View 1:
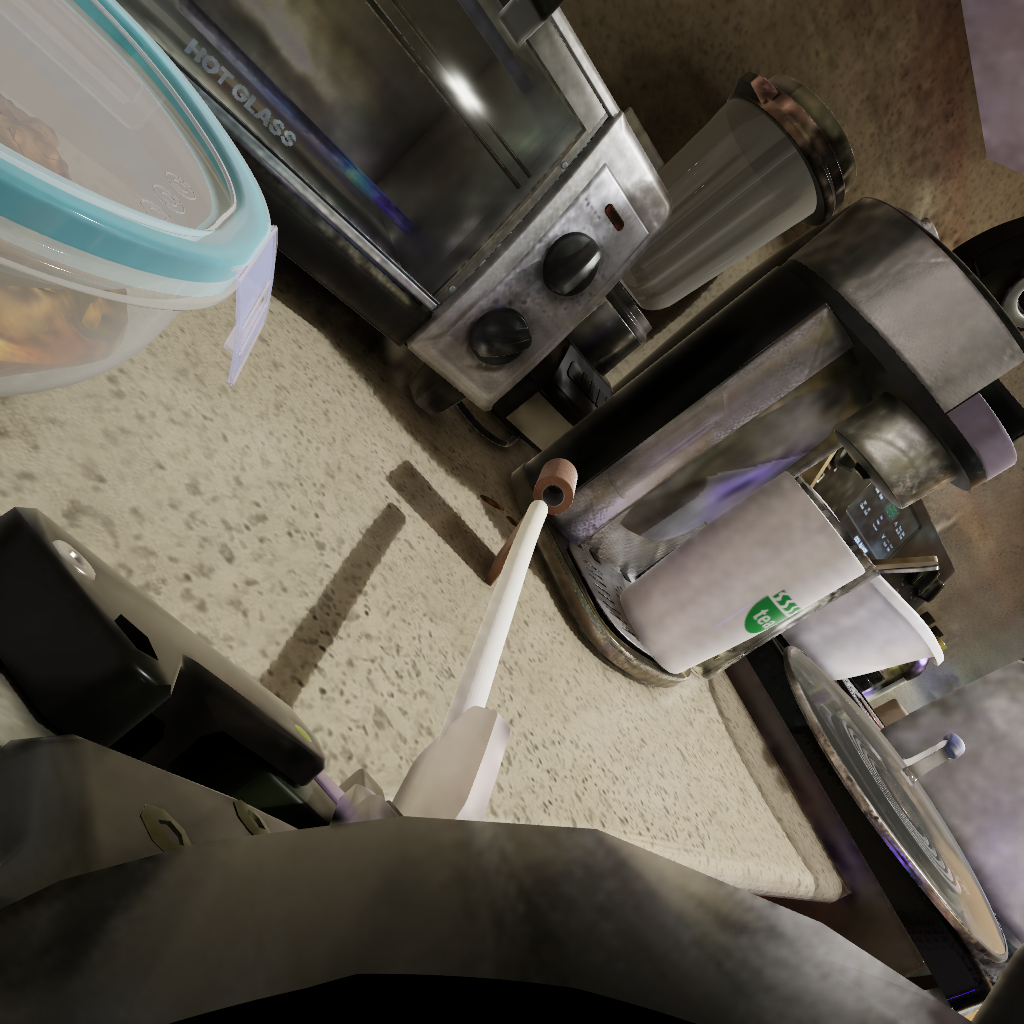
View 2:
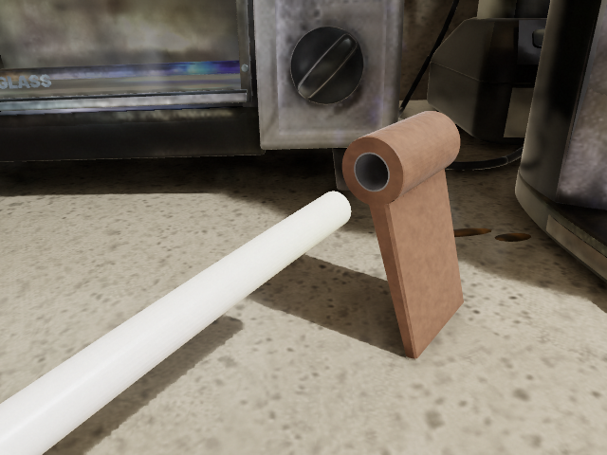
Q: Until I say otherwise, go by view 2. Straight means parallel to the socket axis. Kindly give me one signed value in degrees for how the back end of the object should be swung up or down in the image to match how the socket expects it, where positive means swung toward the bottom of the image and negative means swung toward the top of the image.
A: -2.9°

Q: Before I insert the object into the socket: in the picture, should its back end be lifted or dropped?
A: Lifted

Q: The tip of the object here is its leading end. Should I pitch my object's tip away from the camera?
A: Yes.

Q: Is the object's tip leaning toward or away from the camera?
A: It's leaning toward the camera.

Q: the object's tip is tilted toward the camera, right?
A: yes

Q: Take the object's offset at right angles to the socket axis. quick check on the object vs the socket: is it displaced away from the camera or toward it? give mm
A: away from the camera, 5.1 mm

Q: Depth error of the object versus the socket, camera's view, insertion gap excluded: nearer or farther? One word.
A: farther

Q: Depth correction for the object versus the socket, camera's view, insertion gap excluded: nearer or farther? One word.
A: nearer

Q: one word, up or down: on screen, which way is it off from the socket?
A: down
